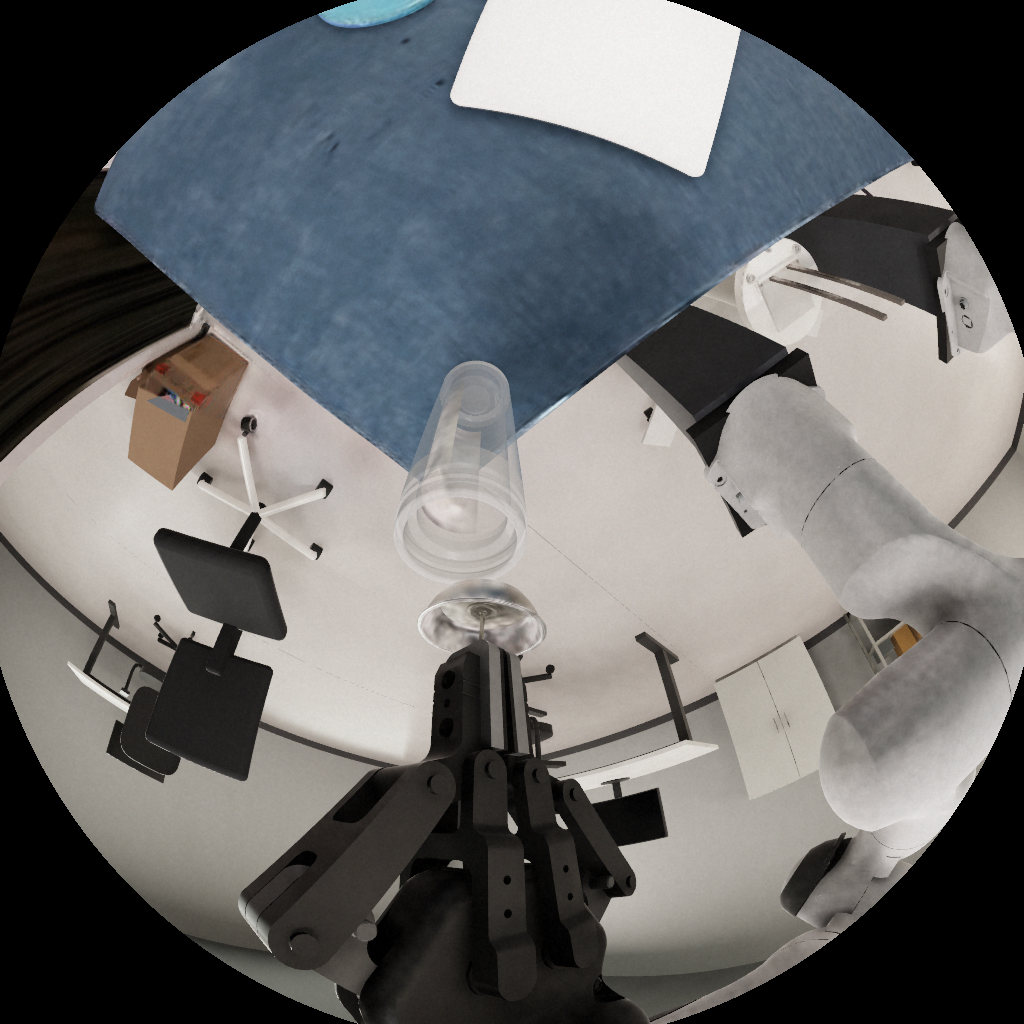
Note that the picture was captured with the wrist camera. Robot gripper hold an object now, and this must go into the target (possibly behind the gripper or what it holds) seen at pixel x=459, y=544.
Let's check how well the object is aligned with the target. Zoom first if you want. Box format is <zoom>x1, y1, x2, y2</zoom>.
<zoom>340, 380, 650, 690</zoom>
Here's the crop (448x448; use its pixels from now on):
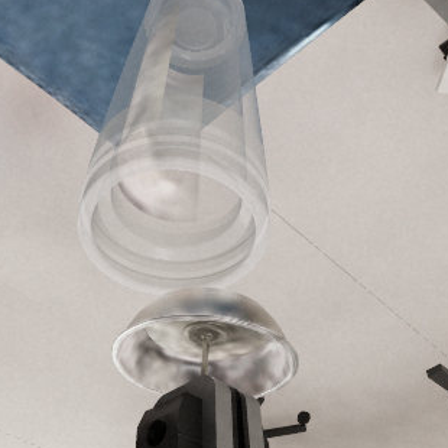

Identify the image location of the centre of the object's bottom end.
[207, 318]

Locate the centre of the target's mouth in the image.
[172, 237]

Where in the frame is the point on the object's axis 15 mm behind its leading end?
[204, 367]

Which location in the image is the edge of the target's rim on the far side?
[173, 291]

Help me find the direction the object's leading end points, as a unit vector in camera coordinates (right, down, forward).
[0.01, -0.69, 0.73]

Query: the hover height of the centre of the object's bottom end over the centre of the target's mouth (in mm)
34.3 mm

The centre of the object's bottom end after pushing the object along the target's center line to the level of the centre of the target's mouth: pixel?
[207, 229]

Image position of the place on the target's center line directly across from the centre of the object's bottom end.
[167, 325]

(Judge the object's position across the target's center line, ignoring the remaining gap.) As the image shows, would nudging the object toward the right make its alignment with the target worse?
Yes

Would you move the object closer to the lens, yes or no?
No

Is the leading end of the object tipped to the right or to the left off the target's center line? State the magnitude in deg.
Right, 4°

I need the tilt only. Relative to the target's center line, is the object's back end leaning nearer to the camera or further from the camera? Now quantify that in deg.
Further, 4°
